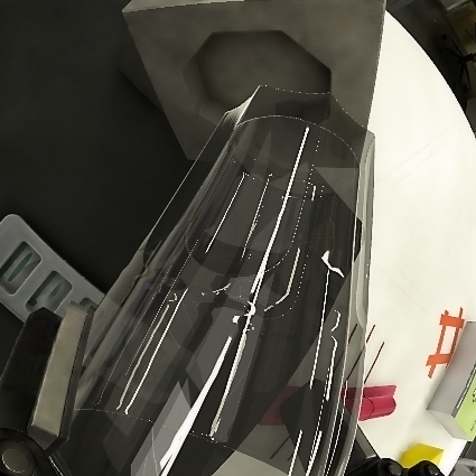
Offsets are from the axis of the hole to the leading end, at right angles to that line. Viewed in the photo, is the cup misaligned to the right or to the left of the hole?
Right

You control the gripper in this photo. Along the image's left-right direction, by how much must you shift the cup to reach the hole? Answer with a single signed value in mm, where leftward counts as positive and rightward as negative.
+19.7 mm

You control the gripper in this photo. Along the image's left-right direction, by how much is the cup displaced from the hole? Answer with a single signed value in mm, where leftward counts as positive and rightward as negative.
-19.7 mm

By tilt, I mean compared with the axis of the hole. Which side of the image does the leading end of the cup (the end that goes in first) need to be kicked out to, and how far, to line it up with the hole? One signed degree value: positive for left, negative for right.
9.1°

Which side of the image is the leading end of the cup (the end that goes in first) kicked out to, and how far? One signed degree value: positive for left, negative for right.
-9.1°

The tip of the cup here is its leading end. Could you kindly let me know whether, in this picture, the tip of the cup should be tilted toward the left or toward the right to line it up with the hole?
The tip should be tilted toward the left.

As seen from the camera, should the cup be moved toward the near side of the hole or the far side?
near

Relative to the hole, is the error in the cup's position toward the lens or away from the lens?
Away from the lens

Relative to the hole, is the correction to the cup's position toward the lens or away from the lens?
Toward the lens
